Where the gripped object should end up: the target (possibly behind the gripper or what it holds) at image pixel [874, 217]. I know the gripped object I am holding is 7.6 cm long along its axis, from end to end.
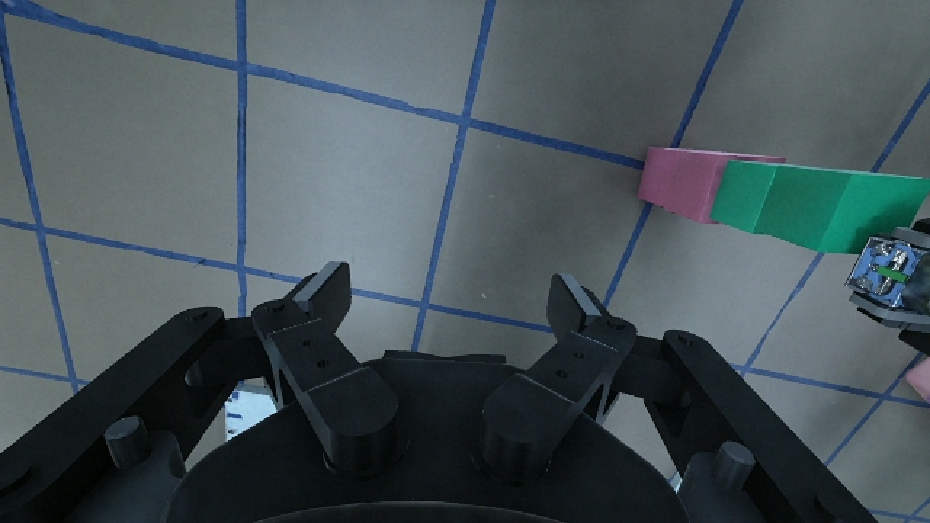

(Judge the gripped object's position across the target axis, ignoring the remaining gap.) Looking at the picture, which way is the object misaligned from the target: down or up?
Down

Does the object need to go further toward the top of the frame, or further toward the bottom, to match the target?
Further toward the top

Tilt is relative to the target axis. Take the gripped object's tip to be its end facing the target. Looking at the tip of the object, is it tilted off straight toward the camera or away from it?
Toward

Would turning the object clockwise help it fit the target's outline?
Yes.

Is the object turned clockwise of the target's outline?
No.

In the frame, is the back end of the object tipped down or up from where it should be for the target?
down

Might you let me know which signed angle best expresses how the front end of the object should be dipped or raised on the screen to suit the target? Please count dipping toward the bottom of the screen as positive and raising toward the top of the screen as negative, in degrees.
+2°

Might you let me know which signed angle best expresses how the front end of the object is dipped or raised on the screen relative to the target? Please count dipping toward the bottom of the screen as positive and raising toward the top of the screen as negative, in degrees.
-2°

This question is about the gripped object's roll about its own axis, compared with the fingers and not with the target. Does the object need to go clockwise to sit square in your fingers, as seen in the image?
Yes

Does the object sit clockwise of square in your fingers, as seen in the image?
No
